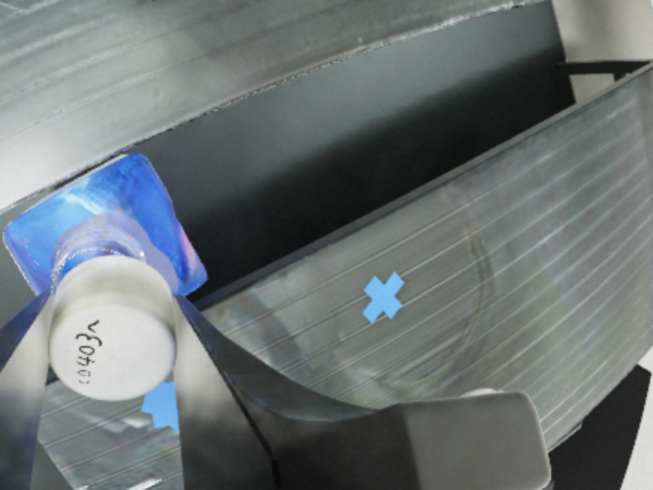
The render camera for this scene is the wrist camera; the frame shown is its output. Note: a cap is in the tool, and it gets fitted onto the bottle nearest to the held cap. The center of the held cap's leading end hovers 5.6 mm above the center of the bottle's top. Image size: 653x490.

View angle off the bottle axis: 18°
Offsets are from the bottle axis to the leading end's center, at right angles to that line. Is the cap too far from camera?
Yes
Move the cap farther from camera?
No
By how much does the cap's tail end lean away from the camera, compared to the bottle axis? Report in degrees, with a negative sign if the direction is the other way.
14
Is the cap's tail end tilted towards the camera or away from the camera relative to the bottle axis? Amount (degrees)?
14° away
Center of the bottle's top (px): (96, 293)
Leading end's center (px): (113, 308)
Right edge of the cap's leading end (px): (173, 310)
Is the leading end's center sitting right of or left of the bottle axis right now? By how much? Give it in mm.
6.0 mm right
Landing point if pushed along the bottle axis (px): (113, 303)
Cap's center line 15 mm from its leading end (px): (112, 335)
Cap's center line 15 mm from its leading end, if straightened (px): (113, 324)
